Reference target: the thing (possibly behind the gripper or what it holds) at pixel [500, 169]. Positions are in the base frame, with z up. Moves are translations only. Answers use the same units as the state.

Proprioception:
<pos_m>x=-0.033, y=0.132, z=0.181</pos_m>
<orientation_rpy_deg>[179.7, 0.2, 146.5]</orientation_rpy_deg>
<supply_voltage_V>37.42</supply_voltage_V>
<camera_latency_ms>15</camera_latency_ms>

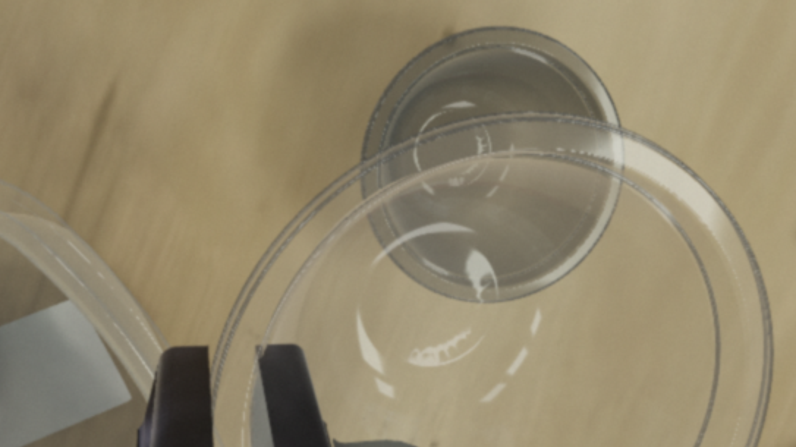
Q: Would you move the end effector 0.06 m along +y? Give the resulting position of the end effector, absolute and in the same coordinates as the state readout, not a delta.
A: x=-0.033, y=0.192, z=0.181
